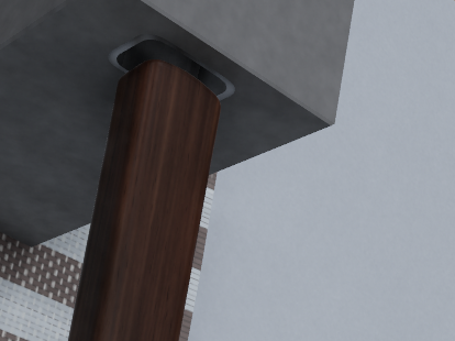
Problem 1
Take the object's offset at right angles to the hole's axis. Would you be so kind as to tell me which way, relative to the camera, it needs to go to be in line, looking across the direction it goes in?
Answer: Away from the camera

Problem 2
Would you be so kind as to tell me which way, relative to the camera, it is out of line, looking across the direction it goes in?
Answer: Toward the camera

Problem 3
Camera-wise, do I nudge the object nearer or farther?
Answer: farther

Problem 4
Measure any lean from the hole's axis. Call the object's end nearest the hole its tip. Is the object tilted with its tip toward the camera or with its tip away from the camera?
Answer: It's tilted 4° with its tip away from the camera.

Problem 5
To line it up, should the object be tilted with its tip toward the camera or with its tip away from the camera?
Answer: Tilt it 4° with its tip toward the camera.

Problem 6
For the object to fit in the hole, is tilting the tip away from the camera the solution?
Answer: No

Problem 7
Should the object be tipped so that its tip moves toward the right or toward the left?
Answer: Its tip should move toward the right.
